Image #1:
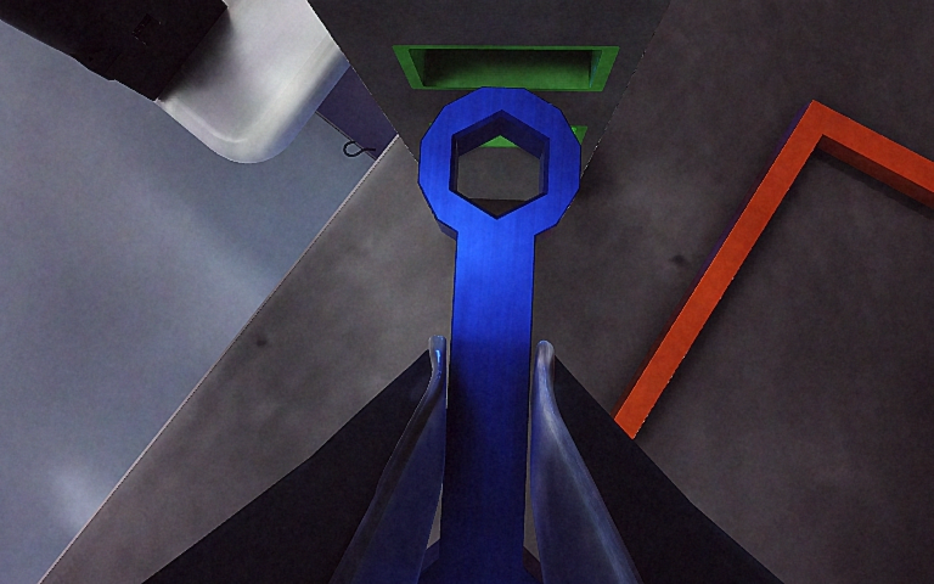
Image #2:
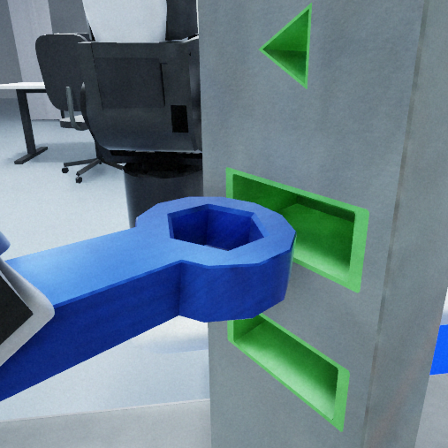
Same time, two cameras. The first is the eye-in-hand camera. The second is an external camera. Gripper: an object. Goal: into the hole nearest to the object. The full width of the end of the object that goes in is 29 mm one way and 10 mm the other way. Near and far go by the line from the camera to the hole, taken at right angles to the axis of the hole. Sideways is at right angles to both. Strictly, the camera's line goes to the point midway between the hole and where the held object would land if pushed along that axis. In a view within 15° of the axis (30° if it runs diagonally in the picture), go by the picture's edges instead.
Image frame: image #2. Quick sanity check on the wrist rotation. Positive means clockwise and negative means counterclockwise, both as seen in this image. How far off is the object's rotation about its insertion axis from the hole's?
3°
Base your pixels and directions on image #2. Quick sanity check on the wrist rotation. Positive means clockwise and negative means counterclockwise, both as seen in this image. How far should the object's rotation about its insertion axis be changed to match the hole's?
-3°
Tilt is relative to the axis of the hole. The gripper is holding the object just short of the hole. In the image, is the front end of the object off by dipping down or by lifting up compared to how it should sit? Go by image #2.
down
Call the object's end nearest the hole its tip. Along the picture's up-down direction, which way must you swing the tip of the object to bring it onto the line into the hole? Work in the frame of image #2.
Upward
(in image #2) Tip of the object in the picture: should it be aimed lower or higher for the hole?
higher
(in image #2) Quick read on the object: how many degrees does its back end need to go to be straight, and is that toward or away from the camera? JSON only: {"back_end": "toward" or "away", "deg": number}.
{"back_end": "away", "deg": 3}
